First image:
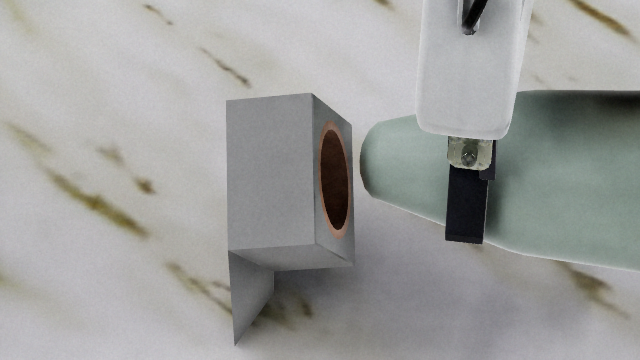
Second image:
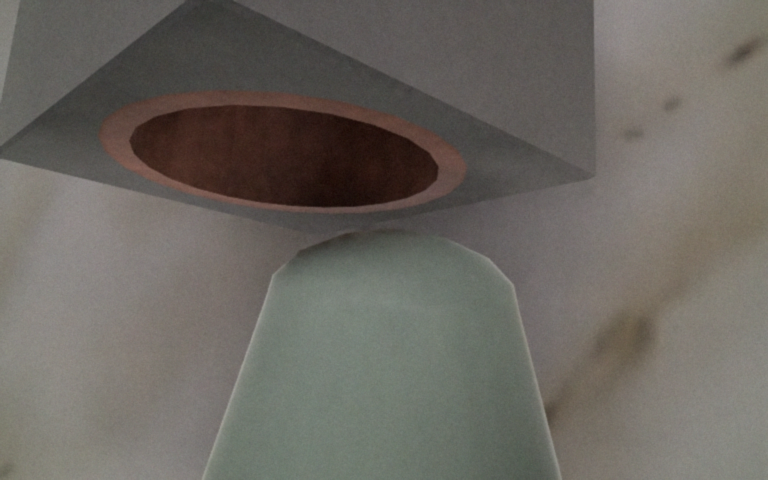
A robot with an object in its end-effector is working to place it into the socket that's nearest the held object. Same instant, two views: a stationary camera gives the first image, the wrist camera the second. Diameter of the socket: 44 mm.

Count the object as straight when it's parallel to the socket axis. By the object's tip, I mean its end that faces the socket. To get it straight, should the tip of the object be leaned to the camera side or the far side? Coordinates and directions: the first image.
Lean it 5° to the far side.

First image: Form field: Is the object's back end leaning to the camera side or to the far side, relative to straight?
The back end leans 5° to the far side.

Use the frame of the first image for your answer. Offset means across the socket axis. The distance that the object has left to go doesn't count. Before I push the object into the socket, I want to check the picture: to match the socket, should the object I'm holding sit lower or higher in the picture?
lower

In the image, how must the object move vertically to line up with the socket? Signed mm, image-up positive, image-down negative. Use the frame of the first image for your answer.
-8.4 mm

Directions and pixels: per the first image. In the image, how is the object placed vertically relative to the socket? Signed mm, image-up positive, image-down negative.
+8.4 mm

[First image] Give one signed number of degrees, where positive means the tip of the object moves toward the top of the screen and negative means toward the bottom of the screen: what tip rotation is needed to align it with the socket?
-9

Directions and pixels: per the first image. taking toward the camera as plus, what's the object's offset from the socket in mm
-14.1 mm

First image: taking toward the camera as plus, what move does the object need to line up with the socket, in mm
+14.1 mm

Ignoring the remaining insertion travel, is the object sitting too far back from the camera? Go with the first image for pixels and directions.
Yes.
